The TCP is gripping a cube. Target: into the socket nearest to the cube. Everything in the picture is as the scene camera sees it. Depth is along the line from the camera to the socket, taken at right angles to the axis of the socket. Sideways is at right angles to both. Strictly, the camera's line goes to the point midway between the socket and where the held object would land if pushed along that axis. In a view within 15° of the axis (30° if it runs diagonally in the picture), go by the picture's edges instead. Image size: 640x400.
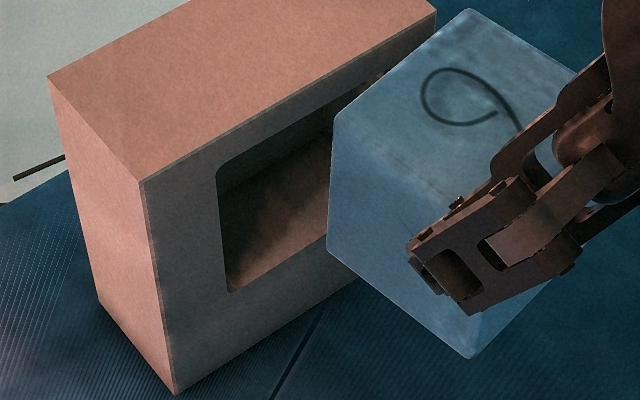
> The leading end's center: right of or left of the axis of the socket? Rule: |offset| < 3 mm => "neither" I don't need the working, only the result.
Right
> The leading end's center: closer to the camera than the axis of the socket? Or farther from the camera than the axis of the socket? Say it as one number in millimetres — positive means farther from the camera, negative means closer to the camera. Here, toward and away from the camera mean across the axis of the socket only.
-1.7
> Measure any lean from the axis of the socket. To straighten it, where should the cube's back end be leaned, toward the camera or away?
It should be leaned toward the camera.
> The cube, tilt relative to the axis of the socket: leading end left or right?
Left
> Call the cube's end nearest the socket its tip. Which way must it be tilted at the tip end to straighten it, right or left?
right
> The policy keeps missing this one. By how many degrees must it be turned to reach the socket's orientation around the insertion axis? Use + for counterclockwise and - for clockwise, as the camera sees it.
1.7°
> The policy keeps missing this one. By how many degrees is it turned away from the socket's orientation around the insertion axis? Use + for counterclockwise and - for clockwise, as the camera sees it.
-1.7°
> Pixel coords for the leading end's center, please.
(394, 128)
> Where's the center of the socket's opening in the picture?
(307, 184)
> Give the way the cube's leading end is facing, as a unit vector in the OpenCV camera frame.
[-0.74, -0.55, 0.39]
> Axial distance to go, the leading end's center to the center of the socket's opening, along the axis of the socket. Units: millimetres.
9.4 mm
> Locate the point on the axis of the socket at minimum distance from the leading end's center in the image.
(324, 201)
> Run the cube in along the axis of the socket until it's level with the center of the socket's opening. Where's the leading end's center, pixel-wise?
(376, 112)
